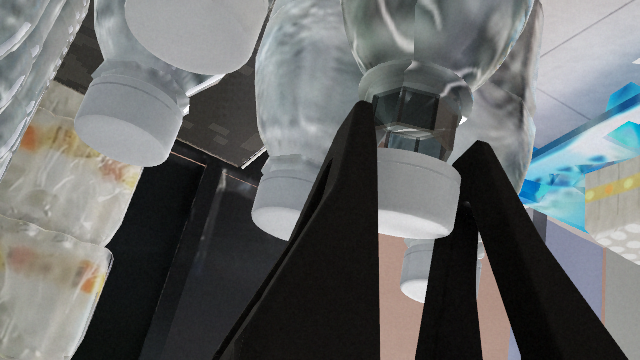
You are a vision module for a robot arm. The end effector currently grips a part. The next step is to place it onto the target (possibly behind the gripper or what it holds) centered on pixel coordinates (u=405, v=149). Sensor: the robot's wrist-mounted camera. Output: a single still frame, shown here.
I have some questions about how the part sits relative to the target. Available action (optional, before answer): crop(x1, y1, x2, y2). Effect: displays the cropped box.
crop(320, 100, 490, 270)
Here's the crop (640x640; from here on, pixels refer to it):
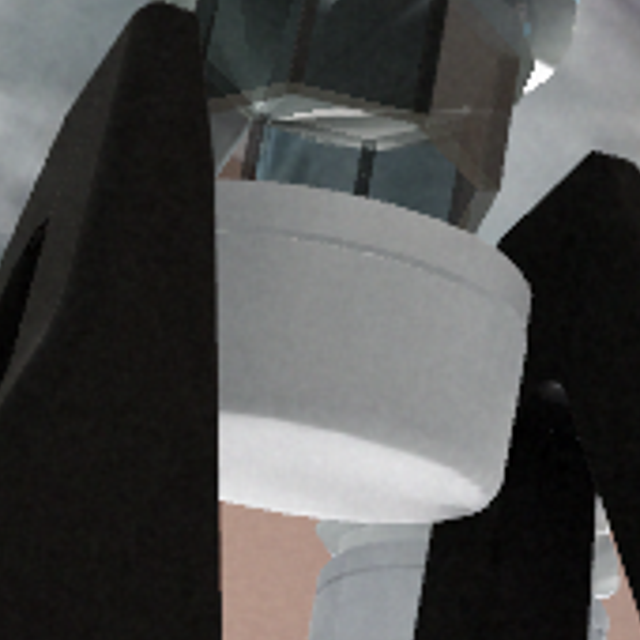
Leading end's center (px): (309, 257)
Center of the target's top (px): (322, 184)
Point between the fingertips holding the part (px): (353, 128)
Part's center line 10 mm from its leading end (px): (283, 404)
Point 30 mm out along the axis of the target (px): (245, 598)
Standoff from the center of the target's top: 6.6 mm
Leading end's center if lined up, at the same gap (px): (306, 269)
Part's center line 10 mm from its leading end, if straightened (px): (284, 393)
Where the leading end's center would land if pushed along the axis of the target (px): (325, 172)
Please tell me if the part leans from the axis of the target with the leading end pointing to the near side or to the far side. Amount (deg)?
Near side, 12°
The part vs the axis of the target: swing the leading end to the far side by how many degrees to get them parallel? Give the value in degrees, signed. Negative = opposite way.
+12
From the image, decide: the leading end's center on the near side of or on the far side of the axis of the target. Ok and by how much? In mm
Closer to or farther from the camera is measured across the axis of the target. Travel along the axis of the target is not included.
Near side, 1.6 mm
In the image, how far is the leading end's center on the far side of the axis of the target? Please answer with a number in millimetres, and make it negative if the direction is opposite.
-1.6
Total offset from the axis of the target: 1.6 mm
